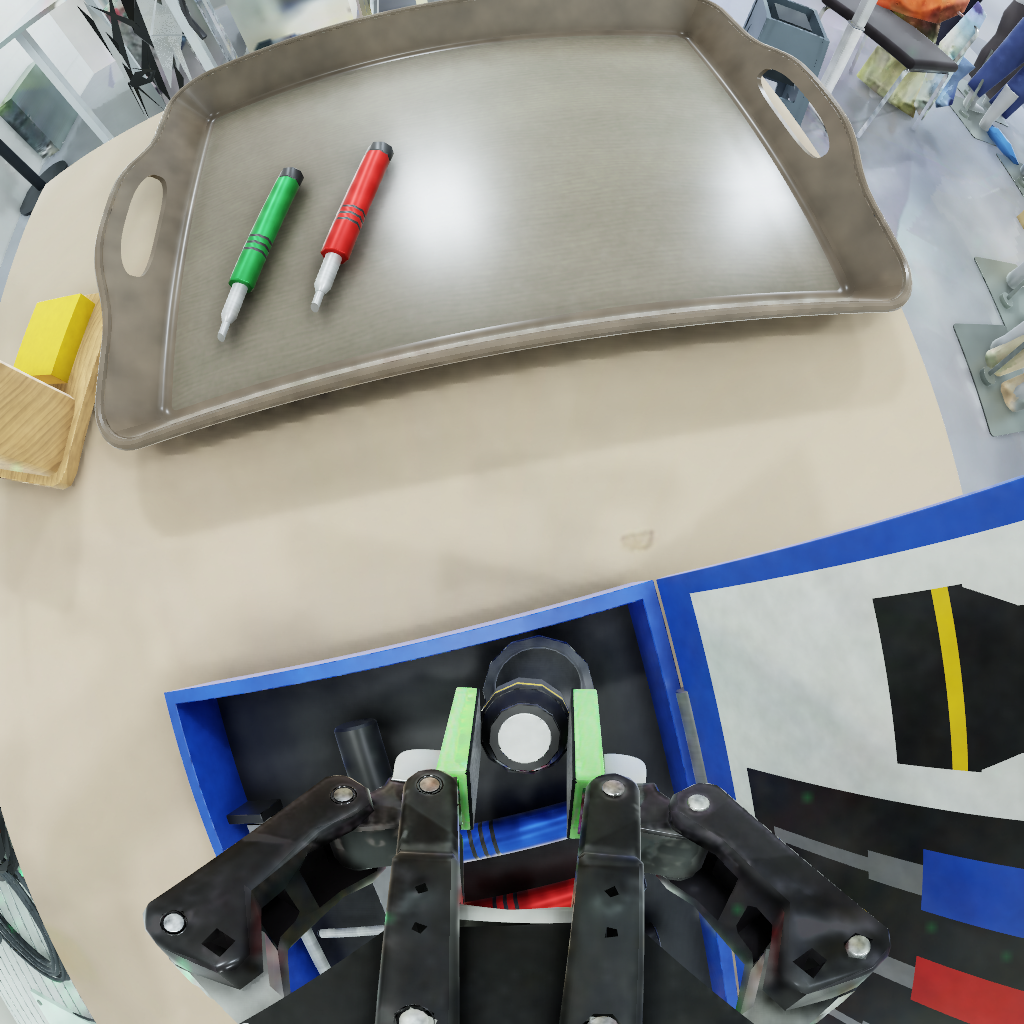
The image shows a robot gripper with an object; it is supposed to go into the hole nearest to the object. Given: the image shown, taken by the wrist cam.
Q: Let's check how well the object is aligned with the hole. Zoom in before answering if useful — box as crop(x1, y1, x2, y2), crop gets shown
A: crop(390, 640, 600, 850)
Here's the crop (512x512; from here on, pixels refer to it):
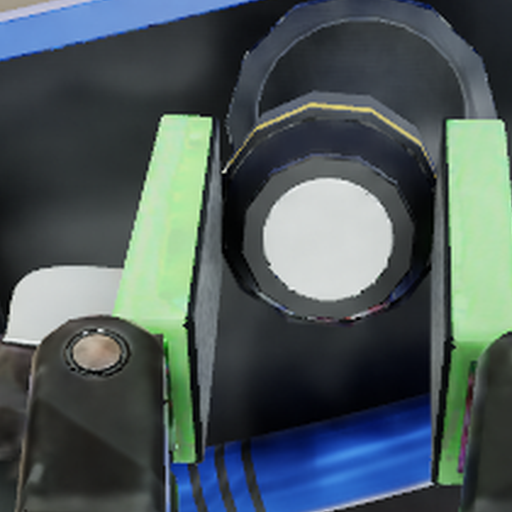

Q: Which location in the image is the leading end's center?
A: (332, 192)

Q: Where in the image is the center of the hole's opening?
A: (362, 125)

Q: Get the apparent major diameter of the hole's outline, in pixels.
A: 219 px

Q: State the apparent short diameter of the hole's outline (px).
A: 210 px

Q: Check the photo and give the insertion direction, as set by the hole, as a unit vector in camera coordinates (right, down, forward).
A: [0.03, 0.16, 0.99]

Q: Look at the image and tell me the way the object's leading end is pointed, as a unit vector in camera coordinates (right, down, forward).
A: [0.05, 0.17, 0.98]

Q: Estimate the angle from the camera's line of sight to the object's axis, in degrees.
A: 13 degrees

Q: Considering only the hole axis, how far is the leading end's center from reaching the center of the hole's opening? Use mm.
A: Unclear from nearly end-on: roughly 9 to 28 mm. A side view would settle it.

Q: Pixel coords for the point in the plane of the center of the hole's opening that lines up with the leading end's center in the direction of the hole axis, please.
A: (333, 172)

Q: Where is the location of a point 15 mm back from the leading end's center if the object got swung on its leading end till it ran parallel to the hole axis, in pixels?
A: (331, 221)

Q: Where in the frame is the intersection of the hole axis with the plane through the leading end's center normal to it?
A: (364, 142)

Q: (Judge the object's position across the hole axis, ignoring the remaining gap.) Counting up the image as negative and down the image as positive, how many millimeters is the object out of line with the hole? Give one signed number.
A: +7 mm

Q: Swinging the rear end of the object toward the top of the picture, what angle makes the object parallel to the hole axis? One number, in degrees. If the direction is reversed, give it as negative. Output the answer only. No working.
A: -1

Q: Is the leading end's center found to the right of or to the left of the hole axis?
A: left

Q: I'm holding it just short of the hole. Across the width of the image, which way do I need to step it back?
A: To the right.
